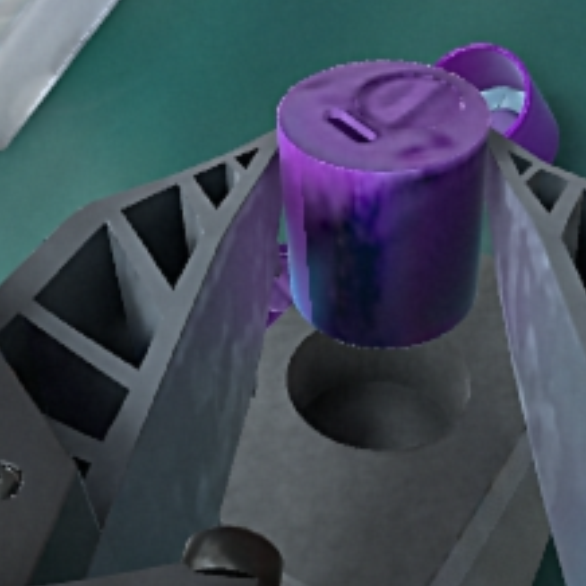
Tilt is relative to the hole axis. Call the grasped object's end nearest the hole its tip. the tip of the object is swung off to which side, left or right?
right
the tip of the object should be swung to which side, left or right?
left
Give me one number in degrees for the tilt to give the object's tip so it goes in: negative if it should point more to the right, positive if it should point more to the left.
+3°
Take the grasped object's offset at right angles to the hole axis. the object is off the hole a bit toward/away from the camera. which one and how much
away, 2.4 mm
